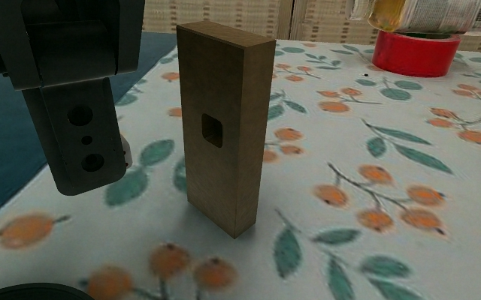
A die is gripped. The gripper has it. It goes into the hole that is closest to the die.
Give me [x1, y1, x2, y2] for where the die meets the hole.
[80, 60, 270, 250]
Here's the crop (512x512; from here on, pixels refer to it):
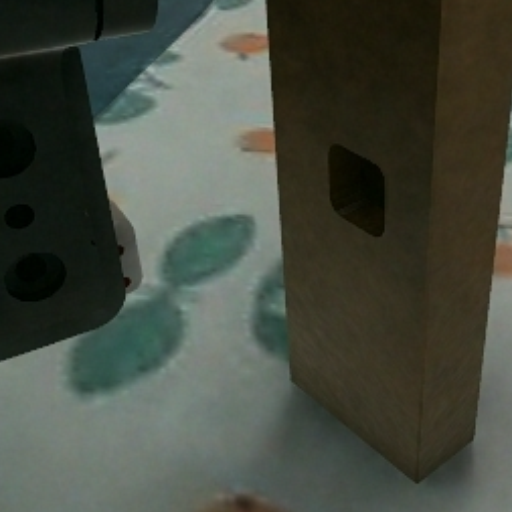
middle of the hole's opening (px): (356, 191)
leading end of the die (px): (130, 239)
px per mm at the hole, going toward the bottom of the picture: 5.9
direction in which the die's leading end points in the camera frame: [0.80, -0.30, 0.51]
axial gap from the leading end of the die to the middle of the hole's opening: 36.9 mm
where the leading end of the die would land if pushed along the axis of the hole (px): (326, 159)
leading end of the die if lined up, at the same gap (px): (160, 278)
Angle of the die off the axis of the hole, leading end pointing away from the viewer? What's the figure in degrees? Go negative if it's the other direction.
-8
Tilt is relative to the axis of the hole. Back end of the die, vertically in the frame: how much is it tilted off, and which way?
6°, up
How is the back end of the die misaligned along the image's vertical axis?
Tilted up
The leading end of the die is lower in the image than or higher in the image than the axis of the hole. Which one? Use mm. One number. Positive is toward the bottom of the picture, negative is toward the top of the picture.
-6.9
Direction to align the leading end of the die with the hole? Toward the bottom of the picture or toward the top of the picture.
down
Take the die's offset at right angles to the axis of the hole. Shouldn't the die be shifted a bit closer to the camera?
Yes
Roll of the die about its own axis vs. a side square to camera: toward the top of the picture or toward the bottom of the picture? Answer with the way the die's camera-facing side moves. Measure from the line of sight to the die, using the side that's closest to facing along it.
down
